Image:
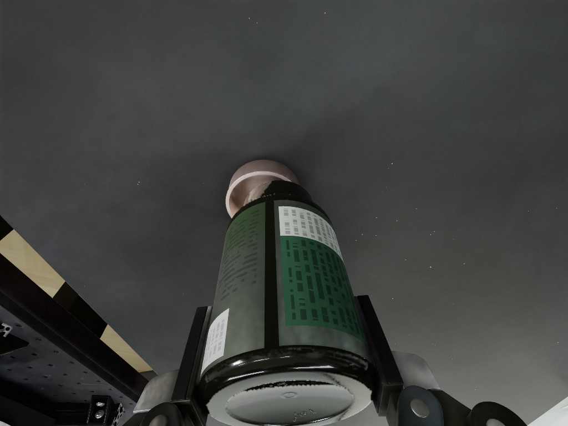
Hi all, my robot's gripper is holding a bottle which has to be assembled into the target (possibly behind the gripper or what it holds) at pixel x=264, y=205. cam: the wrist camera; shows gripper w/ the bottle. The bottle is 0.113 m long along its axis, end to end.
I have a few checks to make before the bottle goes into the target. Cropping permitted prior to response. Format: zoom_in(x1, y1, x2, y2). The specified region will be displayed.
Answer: zoom_in(140, 86, 480, 426)
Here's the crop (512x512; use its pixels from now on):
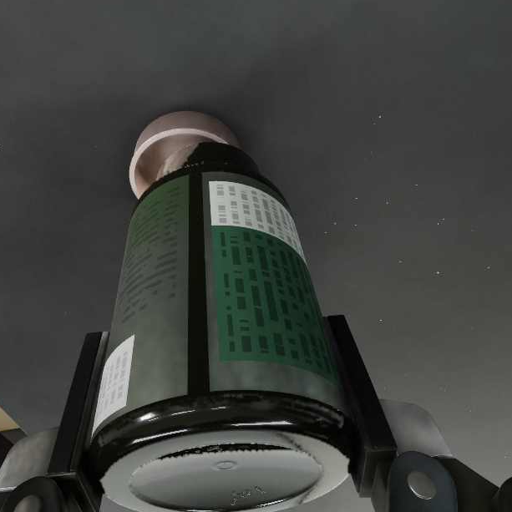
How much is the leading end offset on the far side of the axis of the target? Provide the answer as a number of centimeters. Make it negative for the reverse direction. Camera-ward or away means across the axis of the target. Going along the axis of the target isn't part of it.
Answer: -0.1
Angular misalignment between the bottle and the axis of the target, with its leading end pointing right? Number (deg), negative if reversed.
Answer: -1
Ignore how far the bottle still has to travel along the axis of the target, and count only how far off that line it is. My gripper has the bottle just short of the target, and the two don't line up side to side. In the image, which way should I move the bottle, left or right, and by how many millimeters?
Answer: Left, 10 mm
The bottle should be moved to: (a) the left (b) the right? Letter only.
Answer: a
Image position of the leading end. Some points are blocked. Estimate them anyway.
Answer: (209, 187)
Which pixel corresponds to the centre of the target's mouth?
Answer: (187, 179)
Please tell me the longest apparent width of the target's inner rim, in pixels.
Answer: 106 px
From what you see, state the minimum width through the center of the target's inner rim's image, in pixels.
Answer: 84 px
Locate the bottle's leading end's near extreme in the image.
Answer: (210, 141)
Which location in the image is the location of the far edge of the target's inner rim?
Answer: (187, 219)
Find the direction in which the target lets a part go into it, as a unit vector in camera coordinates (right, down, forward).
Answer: [-0.03, -0.61, 0.79]
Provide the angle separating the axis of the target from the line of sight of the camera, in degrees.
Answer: 36 degrees
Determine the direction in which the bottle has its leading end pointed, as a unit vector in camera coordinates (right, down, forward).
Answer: [-0.05, -0.61, 0.79]
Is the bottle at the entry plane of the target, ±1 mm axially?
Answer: No
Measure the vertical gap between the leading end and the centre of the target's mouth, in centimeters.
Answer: 0.7 cm
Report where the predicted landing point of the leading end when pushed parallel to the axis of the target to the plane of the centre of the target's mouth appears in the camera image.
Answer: (208, 178)
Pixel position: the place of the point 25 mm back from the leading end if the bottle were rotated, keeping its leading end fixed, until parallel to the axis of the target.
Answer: (209, 224)
